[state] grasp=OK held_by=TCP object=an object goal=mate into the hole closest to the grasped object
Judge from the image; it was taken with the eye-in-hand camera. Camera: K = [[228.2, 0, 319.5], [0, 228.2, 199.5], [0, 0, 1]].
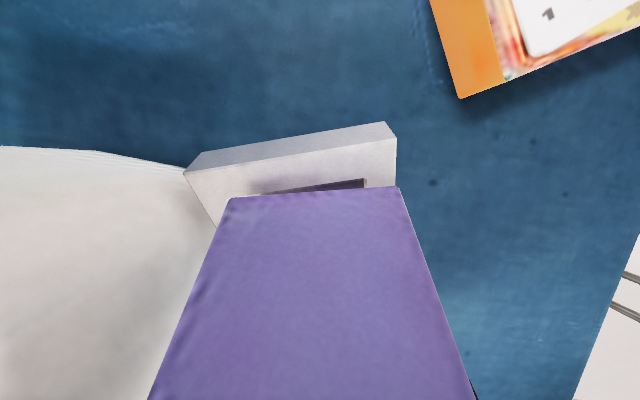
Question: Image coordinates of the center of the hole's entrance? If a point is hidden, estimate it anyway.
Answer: (308, 240)

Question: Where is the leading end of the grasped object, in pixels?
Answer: (320, 241)

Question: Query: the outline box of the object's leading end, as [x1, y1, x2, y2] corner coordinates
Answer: [230, 183, 398, 278]

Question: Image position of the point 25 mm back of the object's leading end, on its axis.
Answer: (320, 288)

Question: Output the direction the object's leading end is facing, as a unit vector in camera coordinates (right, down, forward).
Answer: [0.00, -0.69, 0.72]

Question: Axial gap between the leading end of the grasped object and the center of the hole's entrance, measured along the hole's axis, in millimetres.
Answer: 10.5 mm

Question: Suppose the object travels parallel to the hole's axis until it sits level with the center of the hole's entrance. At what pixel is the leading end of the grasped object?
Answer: (319, 227)

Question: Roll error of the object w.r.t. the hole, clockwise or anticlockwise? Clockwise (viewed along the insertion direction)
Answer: clockwise

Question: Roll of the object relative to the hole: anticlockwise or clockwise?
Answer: clockwise

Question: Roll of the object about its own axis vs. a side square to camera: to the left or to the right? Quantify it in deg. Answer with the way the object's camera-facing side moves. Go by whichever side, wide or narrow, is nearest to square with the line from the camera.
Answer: left, 5 deg

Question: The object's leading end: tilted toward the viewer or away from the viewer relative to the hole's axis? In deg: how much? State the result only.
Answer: toward, 7 deg

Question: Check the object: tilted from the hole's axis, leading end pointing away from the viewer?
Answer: no

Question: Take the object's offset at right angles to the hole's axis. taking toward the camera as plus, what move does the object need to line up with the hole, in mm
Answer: -10.2 mm

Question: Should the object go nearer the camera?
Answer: No
